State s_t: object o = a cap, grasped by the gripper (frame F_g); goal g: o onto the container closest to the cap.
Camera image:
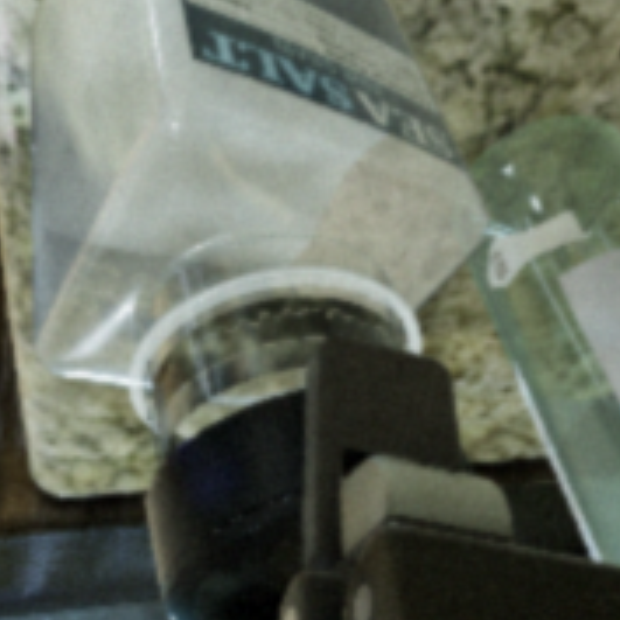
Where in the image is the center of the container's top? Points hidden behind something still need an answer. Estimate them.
(295, 445)
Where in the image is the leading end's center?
(302, 472)
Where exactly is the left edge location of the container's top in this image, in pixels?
(160, 476)
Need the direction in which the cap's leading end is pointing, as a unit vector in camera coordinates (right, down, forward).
[-0.27, -0.80, 0.54]
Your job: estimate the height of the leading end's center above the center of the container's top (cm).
0.5
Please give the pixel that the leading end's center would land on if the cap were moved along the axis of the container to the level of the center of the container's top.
(296, 446)
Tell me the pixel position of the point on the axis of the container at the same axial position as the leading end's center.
(301, 471)
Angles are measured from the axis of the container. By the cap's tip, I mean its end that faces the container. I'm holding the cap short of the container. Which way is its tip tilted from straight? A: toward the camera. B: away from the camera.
A
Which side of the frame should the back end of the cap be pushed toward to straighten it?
Left
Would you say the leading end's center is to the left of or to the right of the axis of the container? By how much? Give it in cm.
0.0 cm
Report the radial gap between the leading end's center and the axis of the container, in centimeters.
0.0
